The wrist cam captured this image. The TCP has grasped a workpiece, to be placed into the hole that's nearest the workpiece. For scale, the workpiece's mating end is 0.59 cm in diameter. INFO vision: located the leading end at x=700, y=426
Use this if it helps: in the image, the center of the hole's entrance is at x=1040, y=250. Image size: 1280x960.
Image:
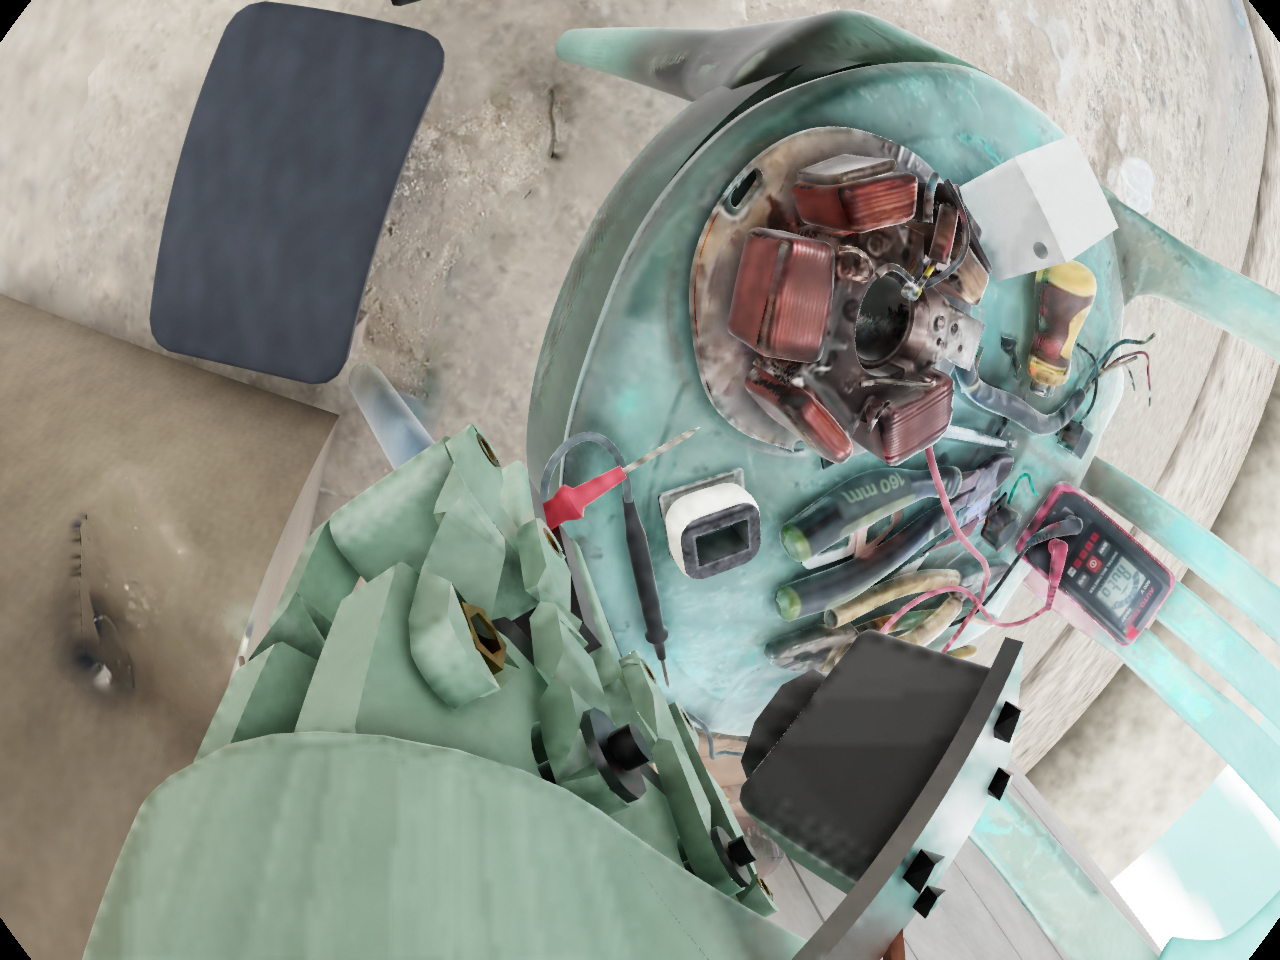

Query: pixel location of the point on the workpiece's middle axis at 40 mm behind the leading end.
x=572, y=501
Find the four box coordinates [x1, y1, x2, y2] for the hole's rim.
[1033, 241, 1047, 259]
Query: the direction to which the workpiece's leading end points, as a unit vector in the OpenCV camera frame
[0.86, -0.51, 0.00]
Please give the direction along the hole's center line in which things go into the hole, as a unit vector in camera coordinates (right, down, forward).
[0.86, -0.51, 0.02]
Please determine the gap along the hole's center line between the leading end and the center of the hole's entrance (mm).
145.7 mm
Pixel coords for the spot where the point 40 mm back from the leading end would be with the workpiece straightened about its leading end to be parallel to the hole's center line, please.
x=572, y=502
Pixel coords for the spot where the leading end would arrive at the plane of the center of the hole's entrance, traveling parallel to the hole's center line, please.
x=1026, y=237
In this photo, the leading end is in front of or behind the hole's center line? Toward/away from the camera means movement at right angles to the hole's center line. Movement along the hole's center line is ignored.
behind
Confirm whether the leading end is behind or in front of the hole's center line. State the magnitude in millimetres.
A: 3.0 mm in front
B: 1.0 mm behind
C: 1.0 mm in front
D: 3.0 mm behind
D
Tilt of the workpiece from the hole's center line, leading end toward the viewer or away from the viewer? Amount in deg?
toward, 1 deg
